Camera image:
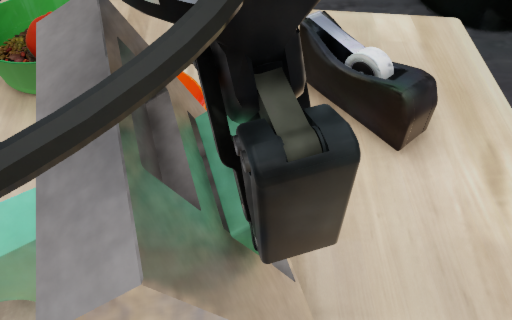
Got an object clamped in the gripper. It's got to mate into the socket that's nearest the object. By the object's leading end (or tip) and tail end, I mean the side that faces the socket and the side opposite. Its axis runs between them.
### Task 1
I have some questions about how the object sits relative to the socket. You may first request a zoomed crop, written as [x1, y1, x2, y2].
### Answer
[90, 60, 350, 320]
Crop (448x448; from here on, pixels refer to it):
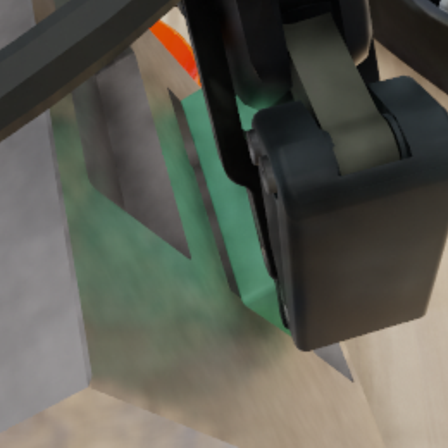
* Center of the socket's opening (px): (226, 206)
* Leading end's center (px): (238, 219)
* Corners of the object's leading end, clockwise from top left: (177, 100), (235, 157), (302, 345), (241, 304)
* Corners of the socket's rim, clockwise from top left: (166, 85), (225, 148), (290, 335), (227, 288)
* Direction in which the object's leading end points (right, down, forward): [-0.86, 0.48, 0.18]
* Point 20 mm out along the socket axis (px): (282, 176)
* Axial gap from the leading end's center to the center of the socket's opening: 1.8 mm
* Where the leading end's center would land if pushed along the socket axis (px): (232, 221)

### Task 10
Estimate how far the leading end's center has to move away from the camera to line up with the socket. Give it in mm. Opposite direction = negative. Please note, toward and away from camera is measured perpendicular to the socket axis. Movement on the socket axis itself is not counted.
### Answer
+2.1

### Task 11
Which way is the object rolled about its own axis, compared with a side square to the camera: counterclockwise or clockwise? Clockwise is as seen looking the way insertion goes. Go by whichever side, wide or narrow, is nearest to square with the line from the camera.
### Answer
Clockwise

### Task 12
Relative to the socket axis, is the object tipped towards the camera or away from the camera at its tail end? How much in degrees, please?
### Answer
Towards, 1°
